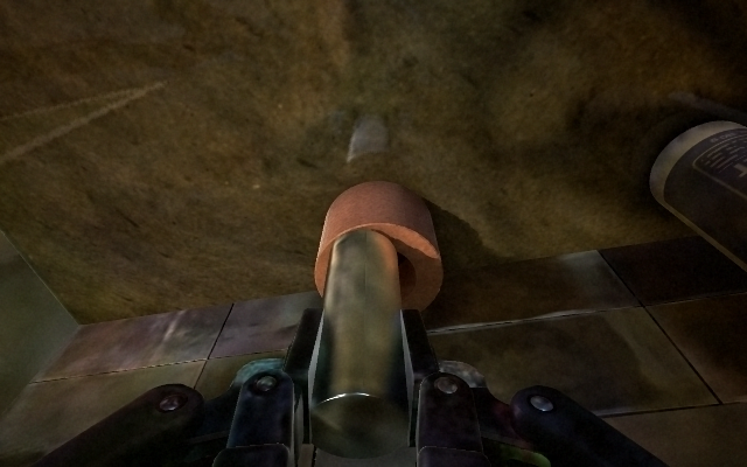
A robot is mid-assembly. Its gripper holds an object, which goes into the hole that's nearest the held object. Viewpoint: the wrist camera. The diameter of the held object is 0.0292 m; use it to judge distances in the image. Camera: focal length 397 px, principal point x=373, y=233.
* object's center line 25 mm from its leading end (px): x=362, y=296
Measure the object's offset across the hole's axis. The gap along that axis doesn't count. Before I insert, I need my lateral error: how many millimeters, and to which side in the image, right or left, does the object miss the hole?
7 mm, left
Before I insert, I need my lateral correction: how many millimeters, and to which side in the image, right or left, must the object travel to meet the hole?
7 mm, right
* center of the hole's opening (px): x=378, y=278
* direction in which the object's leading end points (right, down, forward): [0.00, -0.53, 0.85]
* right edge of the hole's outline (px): x=416, y=279
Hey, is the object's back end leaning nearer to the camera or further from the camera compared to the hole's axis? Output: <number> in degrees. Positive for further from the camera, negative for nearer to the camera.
-1
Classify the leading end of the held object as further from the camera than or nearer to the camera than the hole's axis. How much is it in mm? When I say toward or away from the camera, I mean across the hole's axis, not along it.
13 mm nearer
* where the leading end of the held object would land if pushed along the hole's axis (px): x=363, y=254
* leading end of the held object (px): x=363, y=257
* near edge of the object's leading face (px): x=363, y=228
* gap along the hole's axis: 2 mm
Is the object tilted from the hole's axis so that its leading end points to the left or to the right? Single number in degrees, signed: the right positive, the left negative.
0
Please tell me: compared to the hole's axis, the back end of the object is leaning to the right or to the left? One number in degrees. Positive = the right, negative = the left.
0
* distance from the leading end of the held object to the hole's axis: 15 mm
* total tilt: 1°
